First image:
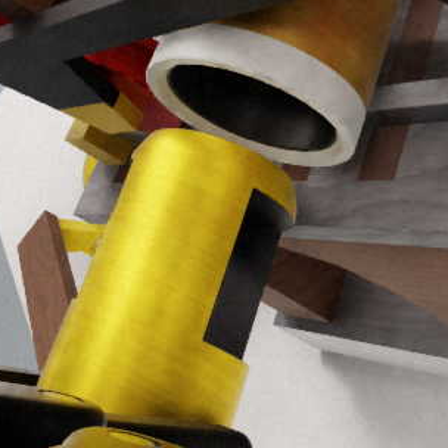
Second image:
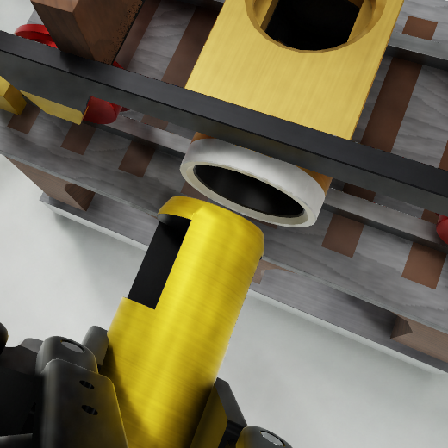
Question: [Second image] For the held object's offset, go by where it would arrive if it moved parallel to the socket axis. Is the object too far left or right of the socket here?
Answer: left
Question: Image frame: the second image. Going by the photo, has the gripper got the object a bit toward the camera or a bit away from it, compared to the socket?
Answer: A bit away from the camera, 2.8 mm.
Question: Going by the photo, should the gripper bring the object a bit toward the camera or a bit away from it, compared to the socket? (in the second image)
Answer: A bit toward the camera, 2.8 mm.
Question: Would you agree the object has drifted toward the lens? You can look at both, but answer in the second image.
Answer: No
